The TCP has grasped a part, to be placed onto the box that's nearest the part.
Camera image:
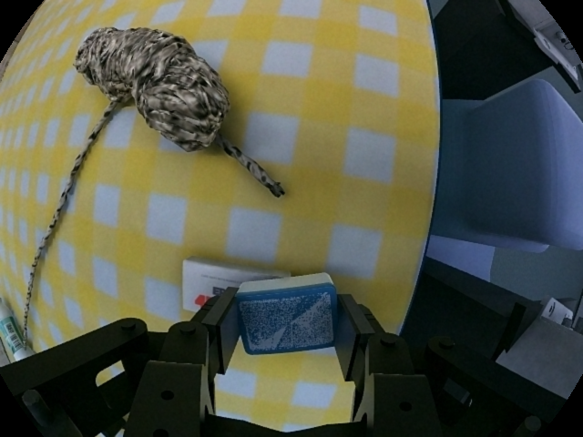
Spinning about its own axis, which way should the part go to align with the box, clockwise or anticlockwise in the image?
It should go clockwise.
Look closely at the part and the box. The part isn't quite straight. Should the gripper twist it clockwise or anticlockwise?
clockwise
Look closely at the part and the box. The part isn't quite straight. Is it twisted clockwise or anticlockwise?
anticlockwise
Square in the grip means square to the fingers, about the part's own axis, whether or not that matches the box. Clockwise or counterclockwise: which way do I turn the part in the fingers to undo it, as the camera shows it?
clockwise
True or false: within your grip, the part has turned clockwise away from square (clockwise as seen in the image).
False
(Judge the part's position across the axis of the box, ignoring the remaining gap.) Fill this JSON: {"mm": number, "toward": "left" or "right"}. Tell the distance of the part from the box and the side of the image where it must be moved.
{"mm": 28.7, "toward": "left"}
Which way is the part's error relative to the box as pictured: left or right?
Right
